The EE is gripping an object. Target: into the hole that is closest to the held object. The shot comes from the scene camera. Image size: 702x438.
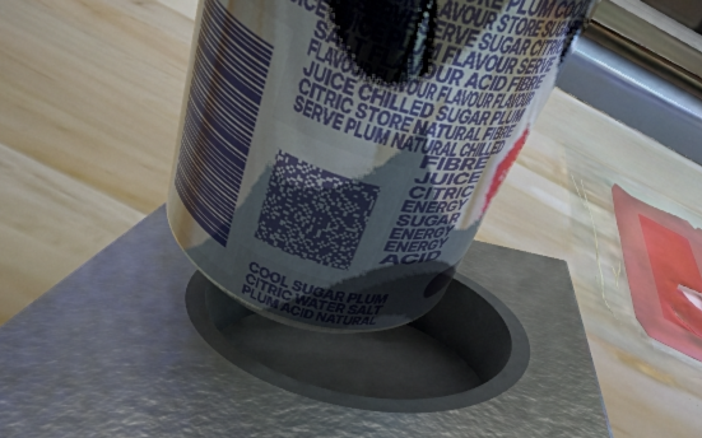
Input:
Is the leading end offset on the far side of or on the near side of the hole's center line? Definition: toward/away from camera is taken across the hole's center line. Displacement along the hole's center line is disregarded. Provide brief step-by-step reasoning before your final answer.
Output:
Leading end at (307, 247), hole at (361, 307)
Gap along the axis ≈ 7.1 mm
Pushed straight in, it lands at (302, 280)
Its miss has a component of 16.3 px to the far side
Scale that way ≈ 2.39 px/mm
Offset = 16.3 / 2.39 = 6.8 mm
Answer: Far side

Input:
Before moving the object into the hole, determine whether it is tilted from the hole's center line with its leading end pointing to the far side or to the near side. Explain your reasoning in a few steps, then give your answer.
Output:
If it were straight, the object would be seen about 67° from end-on
It's seen about 53° from end-on
Its back end leans 67 - 53 = 14° to the near side, so its leading end points to the far side
Answer: Far side

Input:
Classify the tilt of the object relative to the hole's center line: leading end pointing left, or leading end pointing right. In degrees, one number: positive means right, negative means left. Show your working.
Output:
Leading end at (307, 247)
30 mm back along its center line: (356, 106)
If it were straight, that would be at (333, 84)
The difference has a component of 27.7 px right
At about 6.11 px/mm, that's 27.7 / 6.11 = 4.5 mm
Its back end leans asin(4.5 / 30) = 9° that way, so its leading end points left
Answer: -9

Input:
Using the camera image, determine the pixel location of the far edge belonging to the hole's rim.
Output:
(366, 248)

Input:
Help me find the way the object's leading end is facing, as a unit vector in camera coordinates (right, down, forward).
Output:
[-0.31, 0.70, 0.64]
